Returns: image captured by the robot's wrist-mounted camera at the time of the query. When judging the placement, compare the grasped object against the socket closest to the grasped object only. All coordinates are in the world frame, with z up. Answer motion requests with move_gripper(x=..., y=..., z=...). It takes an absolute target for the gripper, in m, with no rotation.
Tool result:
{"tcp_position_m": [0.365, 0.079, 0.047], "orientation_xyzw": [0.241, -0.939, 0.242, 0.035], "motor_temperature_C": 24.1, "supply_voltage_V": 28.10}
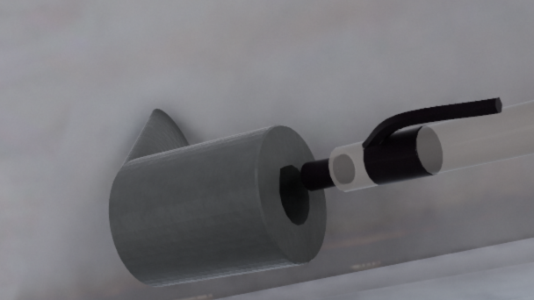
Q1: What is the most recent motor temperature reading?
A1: 24.1 C

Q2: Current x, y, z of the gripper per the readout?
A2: [0.365, 0.079, 0.047]
